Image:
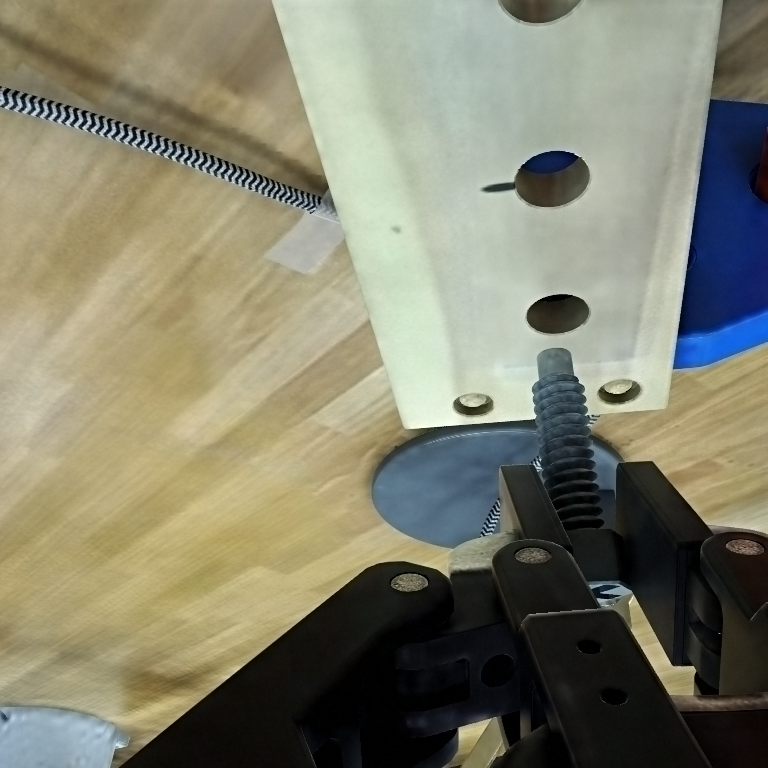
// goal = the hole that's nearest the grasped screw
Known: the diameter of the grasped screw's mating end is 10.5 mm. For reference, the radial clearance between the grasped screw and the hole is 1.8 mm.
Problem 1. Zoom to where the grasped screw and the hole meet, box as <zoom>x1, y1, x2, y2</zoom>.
<zoom>390, 160, 700, 470</zoom>
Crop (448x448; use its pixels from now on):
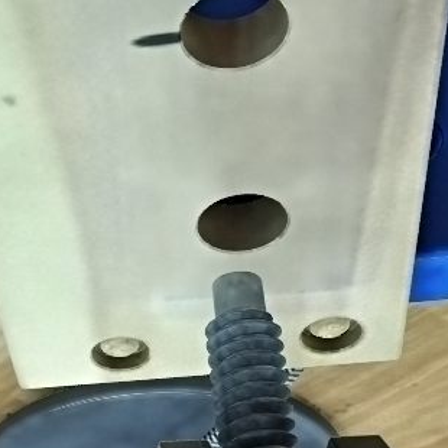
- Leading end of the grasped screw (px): (236, 281)
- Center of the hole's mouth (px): (242, 224)
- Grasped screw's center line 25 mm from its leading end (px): (256, 438)
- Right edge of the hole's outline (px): (288, 219)
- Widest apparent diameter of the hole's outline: 91 px
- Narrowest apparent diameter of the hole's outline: 56 px
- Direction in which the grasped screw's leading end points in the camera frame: [-0.03, -0.90, 0.43]
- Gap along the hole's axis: 13.4 mm
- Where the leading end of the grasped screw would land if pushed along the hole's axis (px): (228, 212)
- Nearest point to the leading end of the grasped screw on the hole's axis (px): (250, 292)
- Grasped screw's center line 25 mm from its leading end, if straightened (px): (252, 425)
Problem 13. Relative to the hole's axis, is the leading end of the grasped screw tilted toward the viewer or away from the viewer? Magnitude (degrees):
Toward, 10.2°
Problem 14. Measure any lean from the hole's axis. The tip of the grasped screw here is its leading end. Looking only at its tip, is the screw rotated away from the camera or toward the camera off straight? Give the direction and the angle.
Toward the camera, 10.2°
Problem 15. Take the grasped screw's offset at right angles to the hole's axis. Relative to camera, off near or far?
Near
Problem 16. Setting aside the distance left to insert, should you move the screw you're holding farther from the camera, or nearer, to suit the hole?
Farther
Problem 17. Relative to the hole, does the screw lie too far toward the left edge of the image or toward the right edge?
It lies too far toward the left edge.
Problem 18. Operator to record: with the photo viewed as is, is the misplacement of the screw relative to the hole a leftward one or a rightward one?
Leftward
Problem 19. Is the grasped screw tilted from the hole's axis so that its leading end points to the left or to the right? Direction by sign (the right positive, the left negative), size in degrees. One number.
-0.9
